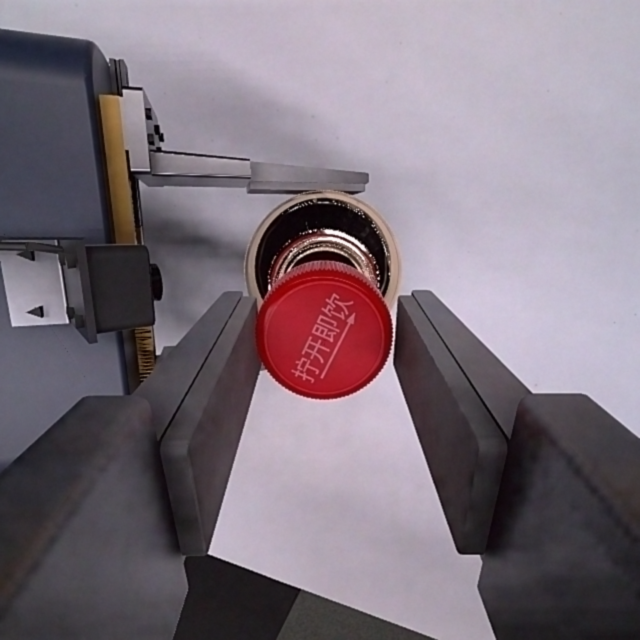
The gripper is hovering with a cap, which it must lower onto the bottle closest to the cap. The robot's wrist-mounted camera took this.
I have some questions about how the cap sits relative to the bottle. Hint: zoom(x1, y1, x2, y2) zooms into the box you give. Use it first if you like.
zoom(190, 170, 460, 440)
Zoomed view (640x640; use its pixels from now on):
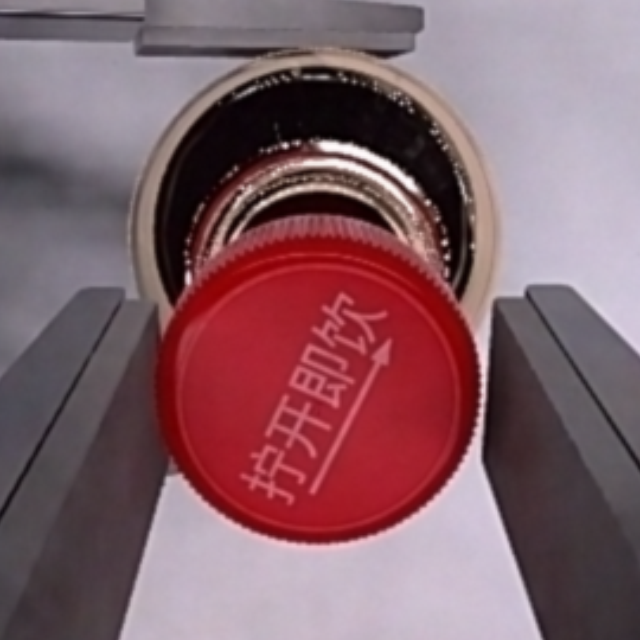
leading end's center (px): [316, 362]
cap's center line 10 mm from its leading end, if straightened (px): [317, 386]
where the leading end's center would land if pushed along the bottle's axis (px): [316, 350]

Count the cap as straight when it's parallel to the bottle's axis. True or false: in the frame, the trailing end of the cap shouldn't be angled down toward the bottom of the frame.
True

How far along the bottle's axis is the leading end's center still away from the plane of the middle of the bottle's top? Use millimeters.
Hard to tell when looking along the axis: roughly 2 to 13 mm. A side view would help.

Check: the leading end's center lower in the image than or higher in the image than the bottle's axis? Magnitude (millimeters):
6 mm lower

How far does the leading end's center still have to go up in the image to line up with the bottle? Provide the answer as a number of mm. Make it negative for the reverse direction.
6
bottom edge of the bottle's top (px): [318, 411]
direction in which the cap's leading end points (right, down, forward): [0.00, -0.28, 0.96]
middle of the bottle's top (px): [318, 295]
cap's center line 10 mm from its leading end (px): [318, 393]
